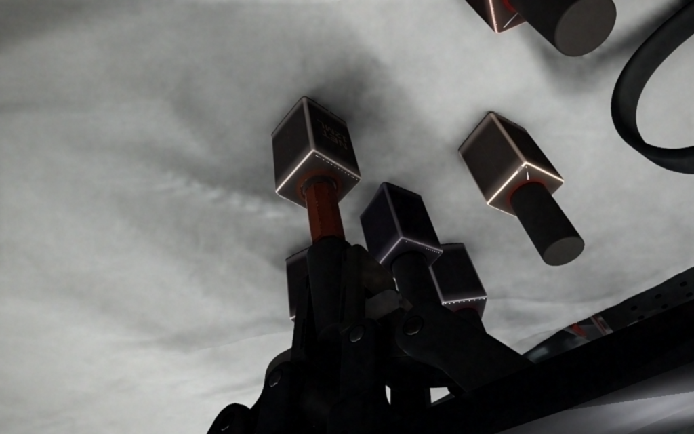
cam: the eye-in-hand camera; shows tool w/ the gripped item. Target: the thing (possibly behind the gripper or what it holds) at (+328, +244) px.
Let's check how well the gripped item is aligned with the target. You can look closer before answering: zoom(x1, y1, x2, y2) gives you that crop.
zoom(270, 210, 380, 320)
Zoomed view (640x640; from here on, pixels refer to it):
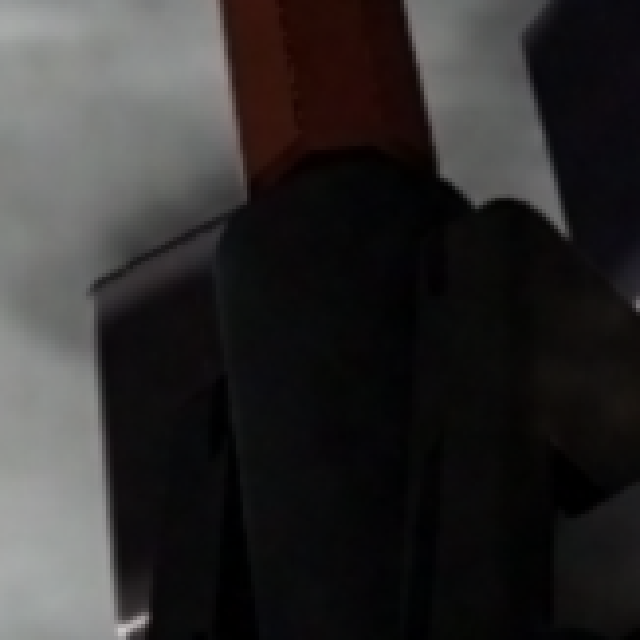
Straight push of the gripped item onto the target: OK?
Not yet. Tilt the gripped item's rear end 3° closer to the camera, pivoting on its leading end. Shift the gripped item 2.9 mm closer to the camera. Then guide it straight on.
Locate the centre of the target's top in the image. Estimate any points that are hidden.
(342, 200)
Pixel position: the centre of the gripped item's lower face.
(348, 249)
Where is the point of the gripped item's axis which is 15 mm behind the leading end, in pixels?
(380, 443)
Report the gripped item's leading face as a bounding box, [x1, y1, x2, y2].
[213, 156, 481, 336]
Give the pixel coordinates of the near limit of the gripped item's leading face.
(332, 159)
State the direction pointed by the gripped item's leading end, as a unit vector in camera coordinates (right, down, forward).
[-0.15, -0.70, 0.70]
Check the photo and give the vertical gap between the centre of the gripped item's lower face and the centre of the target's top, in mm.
1.4
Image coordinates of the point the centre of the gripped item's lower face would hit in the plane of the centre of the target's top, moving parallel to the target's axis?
(345, 233)
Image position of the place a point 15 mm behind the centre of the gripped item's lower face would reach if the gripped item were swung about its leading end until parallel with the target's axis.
(379, 435)
